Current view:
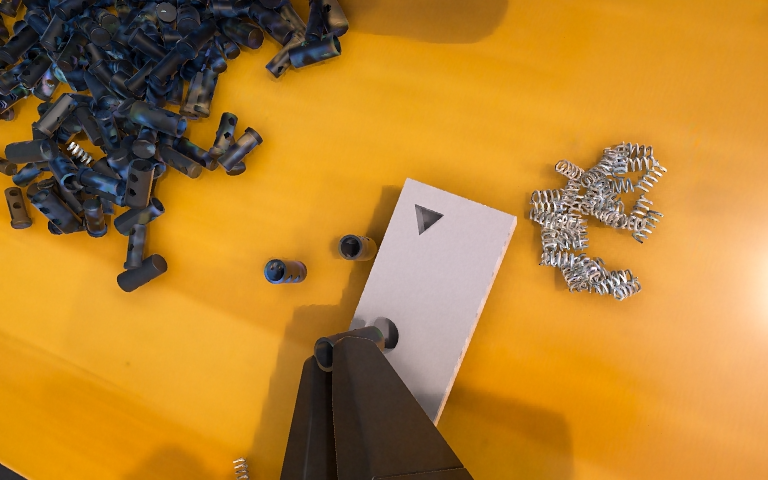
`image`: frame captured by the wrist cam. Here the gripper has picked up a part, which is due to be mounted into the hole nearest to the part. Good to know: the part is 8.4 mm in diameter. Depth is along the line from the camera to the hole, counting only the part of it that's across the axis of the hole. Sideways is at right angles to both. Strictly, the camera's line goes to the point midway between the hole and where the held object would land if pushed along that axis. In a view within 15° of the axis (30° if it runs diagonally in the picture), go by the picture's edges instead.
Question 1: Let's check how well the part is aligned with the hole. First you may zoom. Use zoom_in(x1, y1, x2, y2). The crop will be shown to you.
zoom_in(330, 280, 460, 410)
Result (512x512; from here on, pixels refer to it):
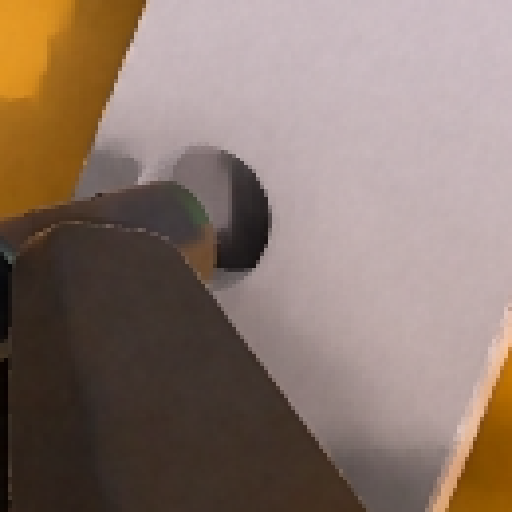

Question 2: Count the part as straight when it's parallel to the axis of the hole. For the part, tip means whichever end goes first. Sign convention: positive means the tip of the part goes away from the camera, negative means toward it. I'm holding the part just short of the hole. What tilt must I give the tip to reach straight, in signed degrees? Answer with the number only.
24

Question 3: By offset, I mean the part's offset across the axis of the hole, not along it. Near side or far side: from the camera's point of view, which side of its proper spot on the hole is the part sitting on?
Near side

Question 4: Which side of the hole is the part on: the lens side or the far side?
the lens side
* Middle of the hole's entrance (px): [199, 218]
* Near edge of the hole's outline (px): [262, 185]
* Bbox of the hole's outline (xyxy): [128, 144, 270, 292]
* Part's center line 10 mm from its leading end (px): [71, 268]
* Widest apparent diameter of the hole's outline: 149 px
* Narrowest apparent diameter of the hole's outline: 139 px
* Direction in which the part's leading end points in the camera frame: [0.63, -0.03, 0.77]
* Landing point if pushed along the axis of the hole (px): [227, 210]
